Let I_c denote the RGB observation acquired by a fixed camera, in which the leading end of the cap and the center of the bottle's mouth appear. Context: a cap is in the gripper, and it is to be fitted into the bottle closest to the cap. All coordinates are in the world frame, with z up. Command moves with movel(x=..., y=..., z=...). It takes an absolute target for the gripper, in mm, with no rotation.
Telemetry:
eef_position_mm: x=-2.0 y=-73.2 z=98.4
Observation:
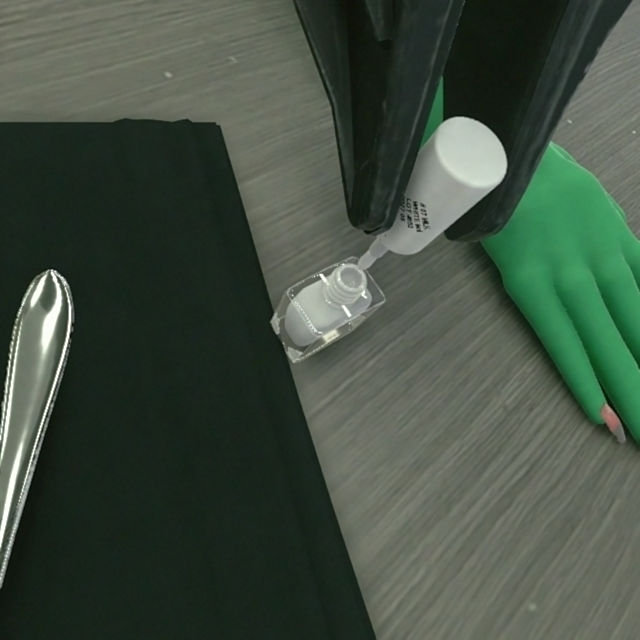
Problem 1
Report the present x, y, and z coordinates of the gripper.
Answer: x=-2.0 y=-73.2 z=98.4

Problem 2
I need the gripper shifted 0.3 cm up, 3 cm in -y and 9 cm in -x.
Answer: movel(x=-92.0, y=-103.2, z=101.4)

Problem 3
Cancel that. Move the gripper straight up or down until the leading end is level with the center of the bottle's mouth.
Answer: movel(x=-2.0, y=-73.2, z=91.9)
